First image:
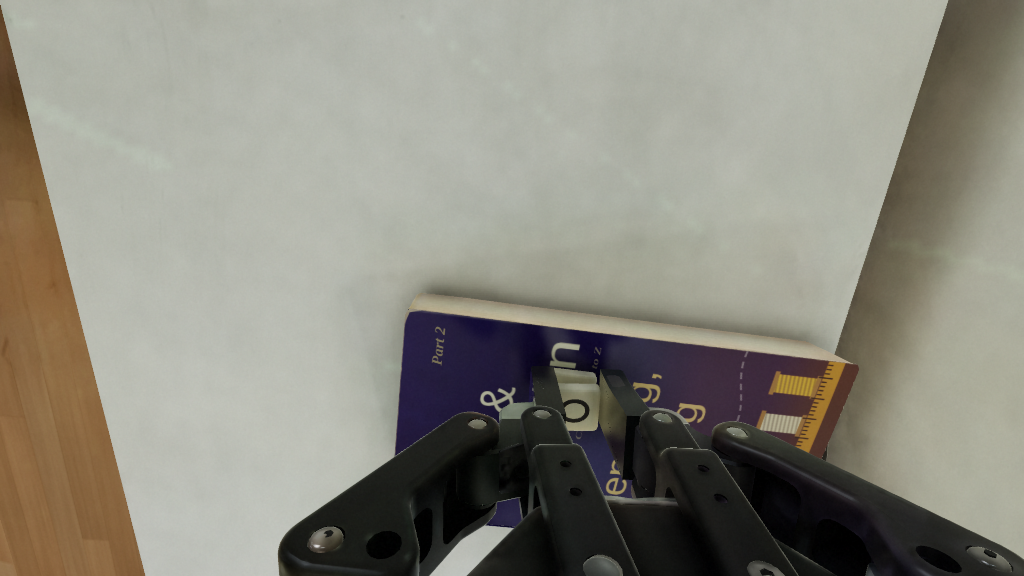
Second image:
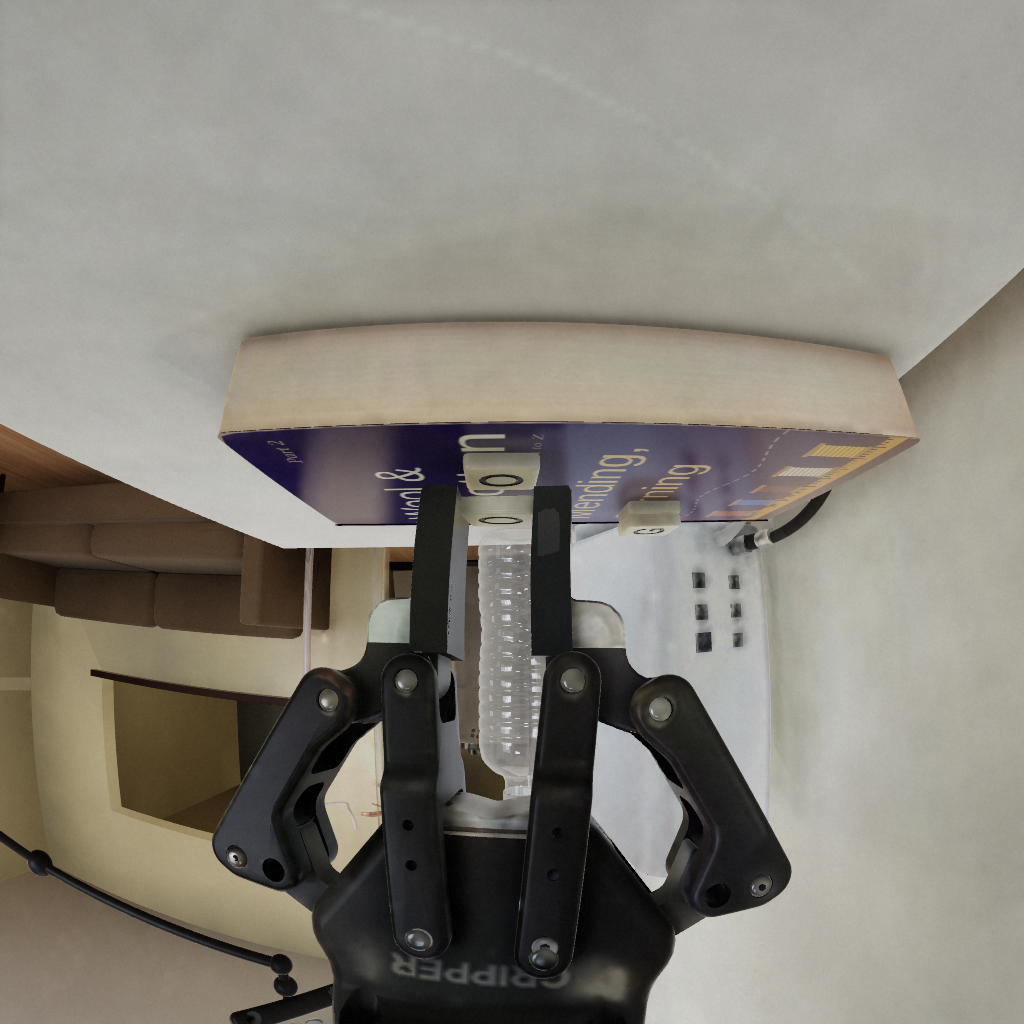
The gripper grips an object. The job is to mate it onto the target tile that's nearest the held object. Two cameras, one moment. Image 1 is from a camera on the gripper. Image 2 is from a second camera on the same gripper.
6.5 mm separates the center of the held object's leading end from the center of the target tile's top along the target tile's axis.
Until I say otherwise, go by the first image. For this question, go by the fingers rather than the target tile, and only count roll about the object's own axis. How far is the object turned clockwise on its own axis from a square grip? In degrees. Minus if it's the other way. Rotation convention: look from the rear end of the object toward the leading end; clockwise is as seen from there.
-2

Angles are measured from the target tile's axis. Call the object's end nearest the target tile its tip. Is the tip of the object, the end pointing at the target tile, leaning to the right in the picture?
Yes

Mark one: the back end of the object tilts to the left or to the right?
left

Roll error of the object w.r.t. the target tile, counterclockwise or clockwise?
counterclockwise

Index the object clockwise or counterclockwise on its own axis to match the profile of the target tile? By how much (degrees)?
clockwise, 8°

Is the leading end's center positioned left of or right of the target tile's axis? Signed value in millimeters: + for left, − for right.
0.0

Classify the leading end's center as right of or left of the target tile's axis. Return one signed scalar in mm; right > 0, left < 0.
0.0

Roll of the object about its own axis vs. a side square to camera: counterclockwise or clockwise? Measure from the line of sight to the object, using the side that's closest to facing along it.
clockwise

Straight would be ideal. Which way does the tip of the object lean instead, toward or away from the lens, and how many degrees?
Toward the lens, 2°
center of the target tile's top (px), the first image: x=570, y=395
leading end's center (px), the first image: x=572, y=404
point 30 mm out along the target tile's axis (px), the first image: x=584, y=443
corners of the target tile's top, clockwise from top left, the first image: x=551, y=371, x=598, y=377, x=589, y=418, x=543, y=413
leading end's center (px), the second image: x=501, y=504
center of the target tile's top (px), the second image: x=501, y=480
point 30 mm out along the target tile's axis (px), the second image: x=502, y=594
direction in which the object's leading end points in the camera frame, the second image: [0.01, -0.98, 0.20]
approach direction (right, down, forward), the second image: [-0.02, -0.97, 0.24]
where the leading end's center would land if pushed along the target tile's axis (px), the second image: x=501, y=480
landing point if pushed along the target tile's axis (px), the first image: x=570, y=395
